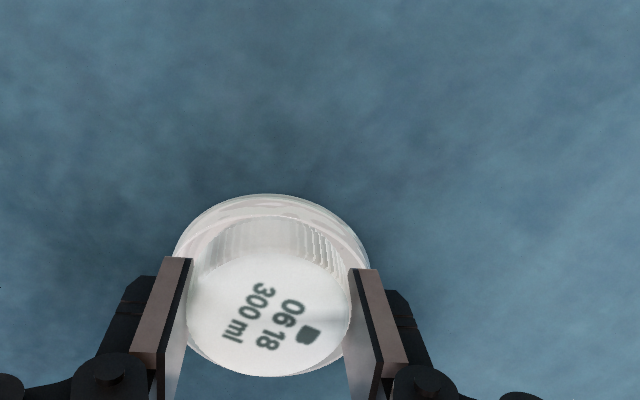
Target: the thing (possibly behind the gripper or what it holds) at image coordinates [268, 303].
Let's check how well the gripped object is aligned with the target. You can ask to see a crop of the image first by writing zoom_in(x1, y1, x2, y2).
zoom_in(90, 20, 470, 400)
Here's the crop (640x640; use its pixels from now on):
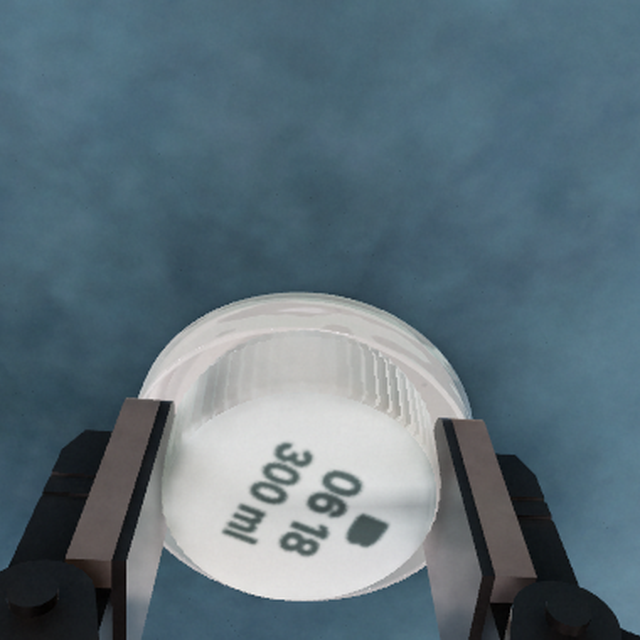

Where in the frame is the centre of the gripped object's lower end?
(303, 432)

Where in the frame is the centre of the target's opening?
(300, 477)

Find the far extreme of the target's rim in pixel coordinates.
(285, 596)

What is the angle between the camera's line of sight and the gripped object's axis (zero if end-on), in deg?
37.4°

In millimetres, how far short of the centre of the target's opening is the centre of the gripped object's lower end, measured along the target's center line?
2 mm

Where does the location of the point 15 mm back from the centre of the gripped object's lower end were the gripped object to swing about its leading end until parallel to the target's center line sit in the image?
(295, 497)

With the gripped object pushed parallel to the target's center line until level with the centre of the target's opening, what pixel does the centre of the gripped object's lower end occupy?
(304, 423)

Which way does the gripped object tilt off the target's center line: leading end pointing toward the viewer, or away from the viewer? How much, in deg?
Away, 1.5°

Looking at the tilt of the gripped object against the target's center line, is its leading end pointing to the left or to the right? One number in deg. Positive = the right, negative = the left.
-4.1

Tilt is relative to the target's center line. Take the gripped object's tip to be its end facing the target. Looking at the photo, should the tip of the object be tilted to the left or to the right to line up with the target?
To the right.

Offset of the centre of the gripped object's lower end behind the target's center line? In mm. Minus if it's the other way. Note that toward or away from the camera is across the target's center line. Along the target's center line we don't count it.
-12

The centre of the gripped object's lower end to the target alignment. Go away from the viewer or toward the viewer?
Away
